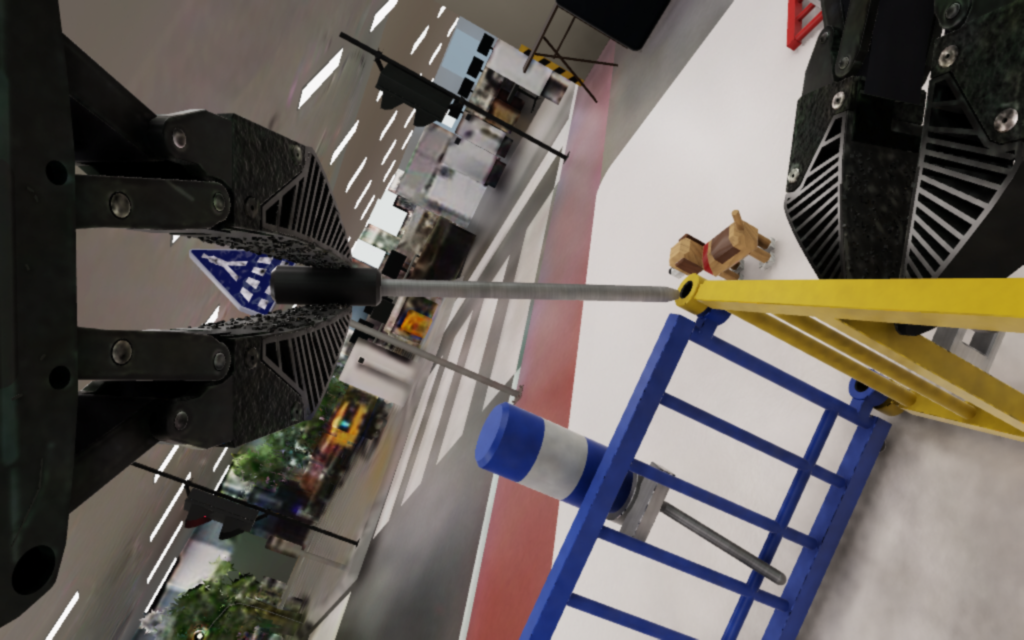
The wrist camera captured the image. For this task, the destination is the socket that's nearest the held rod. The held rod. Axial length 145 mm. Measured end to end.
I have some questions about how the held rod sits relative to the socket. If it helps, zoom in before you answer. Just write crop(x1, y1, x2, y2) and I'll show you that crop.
crop(590, 190, 720, 320)
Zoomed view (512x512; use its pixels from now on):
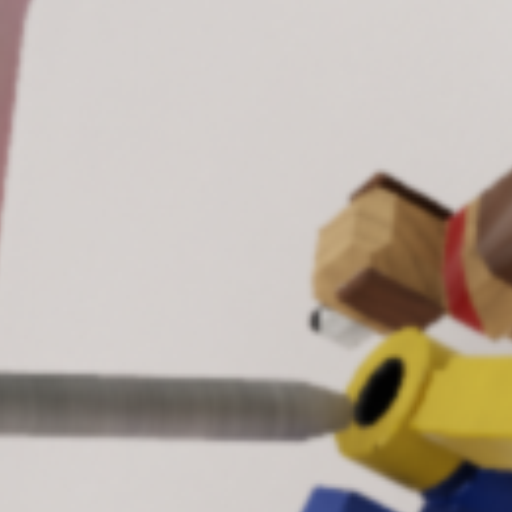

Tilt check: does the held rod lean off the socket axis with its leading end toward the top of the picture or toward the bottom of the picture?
Up

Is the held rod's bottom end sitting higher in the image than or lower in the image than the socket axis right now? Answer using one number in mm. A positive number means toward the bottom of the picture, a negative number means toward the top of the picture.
3

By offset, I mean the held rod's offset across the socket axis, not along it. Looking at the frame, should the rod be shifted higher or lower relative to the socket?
Higher
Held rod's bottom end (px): (346, 412)
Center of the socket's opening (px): (378, 392)
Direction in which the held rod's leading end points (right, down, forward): [0.98, 0.01, 0.20]
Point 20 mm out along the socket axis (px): (206, 301)
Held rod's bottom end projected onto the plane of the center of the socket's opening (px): (364, 422)
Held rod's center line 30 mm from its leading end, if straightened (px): (83, 274)
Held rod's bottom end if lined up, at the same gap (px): (360, 382)
